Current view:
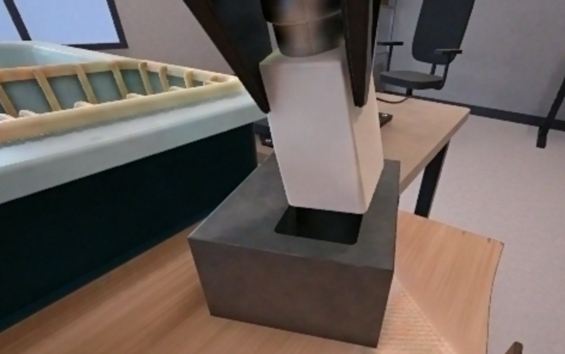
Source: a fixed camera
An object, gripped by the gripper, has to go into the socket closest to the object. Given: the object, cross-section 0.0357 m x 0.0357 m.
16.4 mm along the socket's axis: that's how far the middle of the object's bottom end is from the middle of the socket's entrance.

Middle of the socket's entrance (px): (322, 216)
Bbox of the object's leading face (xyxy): [286, 159, 385, 216]
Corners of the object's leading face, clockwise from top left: (315, 159), (385, 163), (366, 216), (286, 206)
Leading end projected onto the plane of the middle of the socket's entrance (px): (336, 214)
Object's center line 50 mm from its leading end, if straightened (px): (345, 56)
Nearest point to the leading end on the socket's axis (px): (323, 185)

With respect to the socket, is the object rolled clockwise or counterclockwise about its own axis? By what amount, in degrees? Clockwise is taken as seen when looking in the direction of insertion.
Clockwise, 7.9°

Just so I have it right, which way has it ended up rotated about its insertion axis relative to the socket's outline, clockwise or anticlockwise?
Clockwise

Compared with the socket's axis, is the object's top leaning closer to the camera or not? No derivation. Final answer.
Yes

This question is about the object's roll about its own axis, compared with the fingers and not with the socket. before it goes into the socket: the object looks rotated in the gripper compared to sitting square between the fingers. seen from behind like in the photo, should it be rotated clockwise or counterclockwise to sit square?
counterclockwise

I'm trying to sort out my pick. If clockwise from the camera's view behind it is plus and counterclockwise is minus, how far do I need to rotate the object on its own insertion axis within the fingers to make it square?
-10.2°

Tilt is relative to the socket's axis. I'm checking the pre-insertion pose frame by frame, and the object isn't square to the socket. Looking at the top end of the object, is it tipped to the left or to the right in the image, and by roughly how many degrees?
To the left, about 11.3°

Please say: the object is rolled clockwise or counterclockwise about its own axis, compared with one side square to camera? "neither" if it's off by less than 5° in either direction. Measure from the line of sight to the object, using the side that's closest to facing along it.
Clockwise
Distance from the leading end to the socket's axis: 6.6 mm
